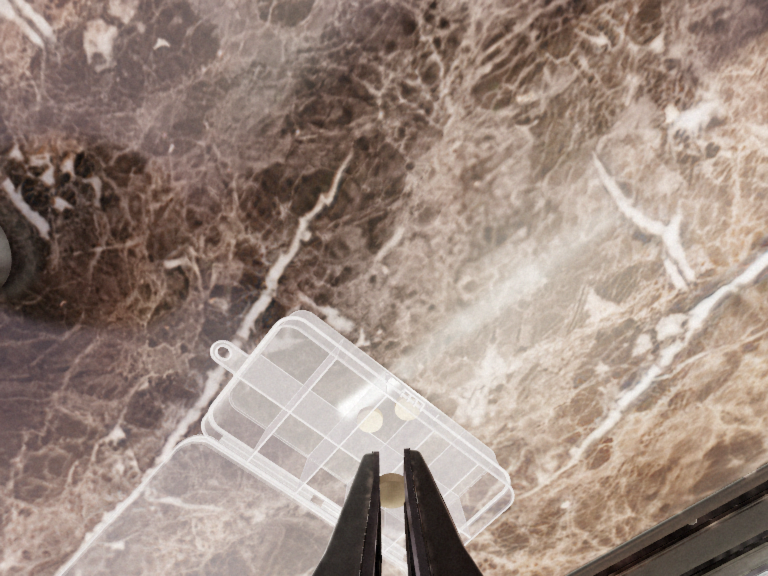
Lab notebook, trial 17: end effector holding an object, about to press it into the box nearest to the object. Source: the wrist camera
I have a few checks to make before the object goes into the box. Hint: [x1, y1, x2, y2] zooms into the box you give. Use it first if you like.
[270, 370, 450, 550]
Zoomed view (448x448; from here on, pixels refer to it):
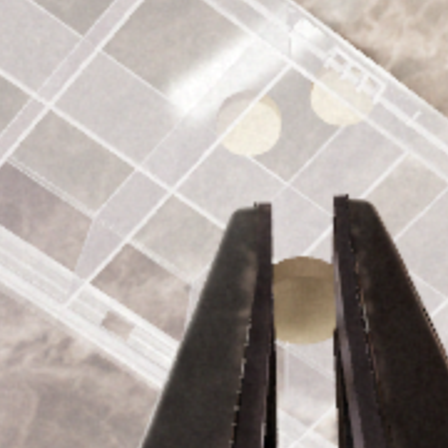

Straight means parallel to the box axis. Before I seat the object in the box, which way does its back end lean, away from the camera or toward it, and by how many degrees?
Away from the camera, by 5 degrees.

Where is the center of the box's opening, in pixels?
(289, 171)

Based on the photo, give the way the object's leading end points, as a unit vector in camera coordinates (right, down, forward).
[0.00, -0.29, 0.96]

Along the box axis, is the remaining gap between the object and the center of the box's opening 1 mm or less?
no

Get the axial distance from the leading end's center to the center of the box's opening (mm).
19.7

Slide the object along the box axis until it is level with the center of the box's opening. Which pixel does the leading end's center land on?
(299, 170)

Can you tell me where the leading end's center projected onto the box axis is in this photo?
(290, 279)
